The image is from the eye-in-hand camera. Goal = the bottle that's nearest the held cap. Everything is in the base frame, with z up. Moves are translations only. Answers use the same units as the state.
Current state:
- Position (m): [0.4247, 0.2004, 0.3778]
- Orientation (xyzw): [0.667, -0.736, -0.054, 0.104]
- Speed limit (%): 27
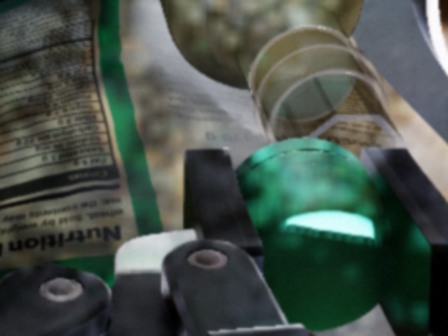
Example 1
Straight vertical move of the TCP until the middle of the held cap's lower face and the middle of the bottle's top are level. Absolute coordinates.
[0.4247, 0.2004, 0.3662]
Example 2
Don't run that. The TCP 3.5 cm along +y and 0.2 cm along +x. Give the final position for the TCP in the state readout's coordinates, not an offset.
[0.4267, 0.2354, 0.3778]
